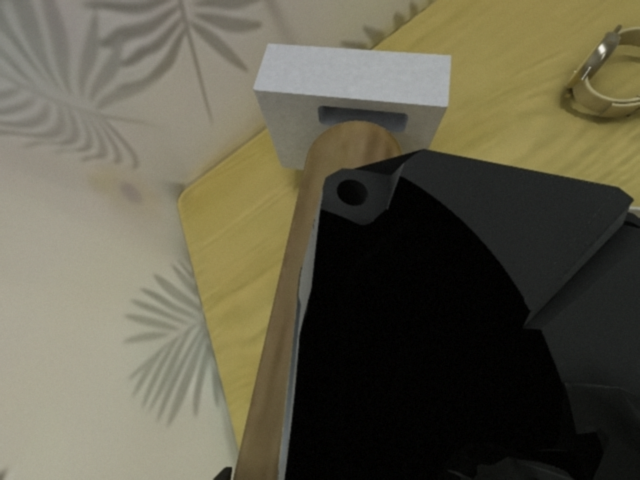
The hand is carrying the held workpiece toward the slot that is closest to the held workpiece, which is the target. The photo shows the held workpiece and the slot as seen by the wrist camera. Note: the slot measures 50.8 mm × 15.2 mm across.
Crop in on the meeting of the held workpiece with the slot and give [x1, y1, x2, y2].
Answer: [280, 40, 440, 200]
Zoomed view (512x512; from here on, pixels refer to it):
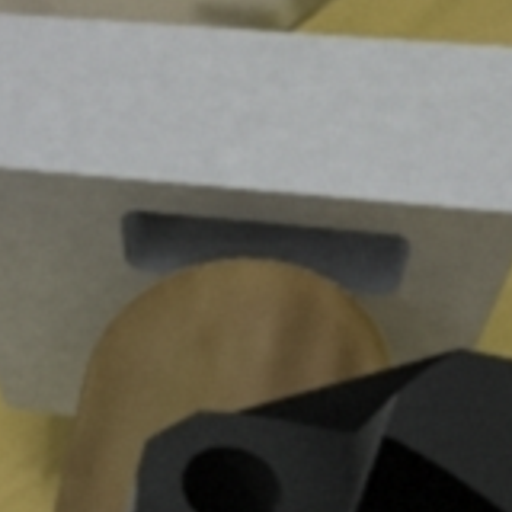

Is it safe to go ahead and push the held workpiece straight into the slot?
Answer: No. Turn the held workpiece 2° clockwise, as seen from its tail end. Shift the held workpiece 3.9 mm farther from the camera. Then push it straight in.

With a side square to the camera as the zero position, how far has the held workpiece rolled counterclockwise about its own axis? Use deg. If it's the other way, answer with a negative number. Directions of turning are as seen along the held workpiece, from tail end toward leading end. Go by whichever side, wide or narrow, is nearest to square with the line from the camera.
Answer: +6
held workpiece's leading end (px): [256, 280]
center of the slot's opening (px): [261, 253]
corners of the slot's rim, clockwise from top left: [119, 208], [414, 236], [396, 296], [126, 269]
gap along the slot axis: 9.1 mm
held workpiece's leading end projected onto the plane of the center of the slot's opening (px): [264, 238]
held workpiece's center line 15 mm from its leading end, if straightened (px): [244, 354]
